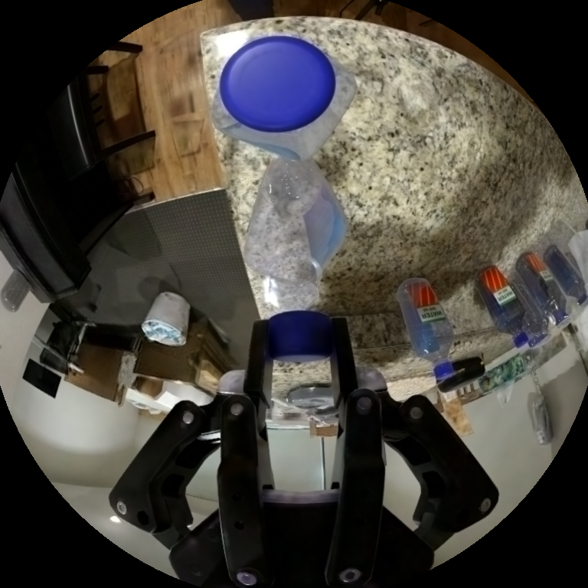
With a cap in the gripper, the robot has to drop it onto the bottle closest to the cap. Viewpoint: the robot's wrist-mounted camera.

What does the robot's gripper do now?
Swing the cap's back end 15° toward the camera, pivoting on its leading end. Shift the cap 2.7 mm left and 4.4 mm toward the camera. Then push it straight on.
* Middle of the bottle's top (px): (293, 295)
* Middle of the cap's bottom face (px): (299, 321)
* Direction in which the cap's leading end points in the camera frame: [-0.02, -0.90, 0.43]
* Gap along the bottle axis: 12.7 mm
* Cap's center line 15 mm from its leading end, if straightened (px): (300, 349)
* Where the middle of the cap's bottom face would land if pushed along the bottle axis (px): (298, 301)
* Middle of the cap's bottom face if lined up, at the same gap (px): (293, 316)
